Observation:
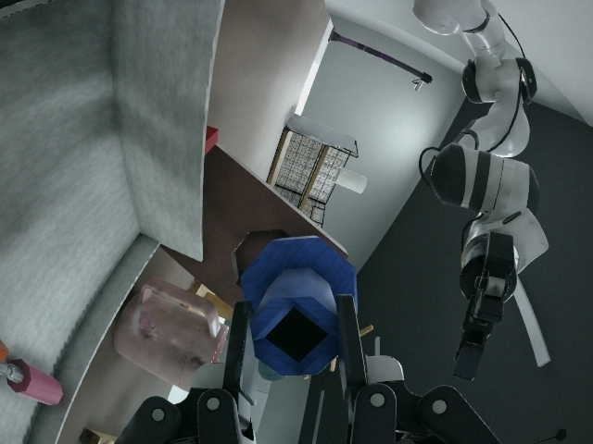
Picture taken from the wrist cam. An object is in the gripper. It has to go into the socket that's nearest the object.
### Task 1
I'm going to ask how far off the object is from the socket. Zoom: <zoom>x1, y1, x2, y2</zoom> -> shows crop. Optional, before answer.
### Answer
<zoom>170, 200, 400, 430</zoom>
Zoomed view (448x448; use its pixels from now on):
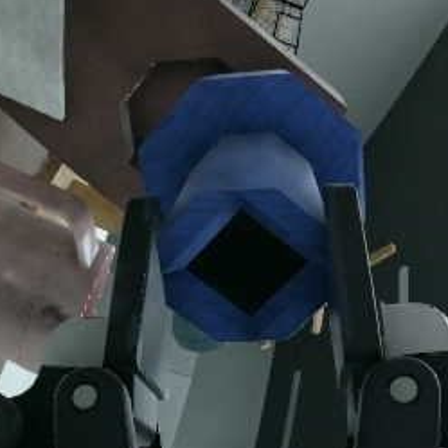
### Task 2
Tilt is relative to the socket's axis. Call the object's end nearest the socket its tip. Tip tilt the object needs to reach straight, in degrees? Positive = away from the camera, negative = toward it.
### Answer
-7°
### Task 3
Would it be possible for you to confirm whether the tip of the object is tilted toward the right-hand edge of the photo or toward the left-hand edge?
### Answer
It is tilted toward the right-hand edge.
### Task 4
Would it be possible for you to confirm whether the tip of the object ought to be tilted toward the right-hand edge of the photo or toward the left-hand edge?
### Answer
It ought to be tilted toward the left-hand edge.
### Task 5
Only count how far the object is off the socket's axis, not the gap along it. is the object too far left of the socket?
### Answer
no
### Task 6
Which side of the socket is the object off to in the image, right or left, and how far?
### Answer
Right, 26.3 mm
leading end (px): [256, 143]
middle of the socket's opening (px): [194, 131]
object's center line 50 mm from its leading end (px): [253, 179]
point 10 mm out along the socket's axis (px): [191, 139]
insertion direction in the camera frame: [0.02, -0.15, 0.99]
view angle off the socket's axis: 20°
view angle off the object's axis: 13°
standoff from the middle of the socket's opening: 10.4 mm
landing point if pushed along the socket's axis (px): [256, 135]
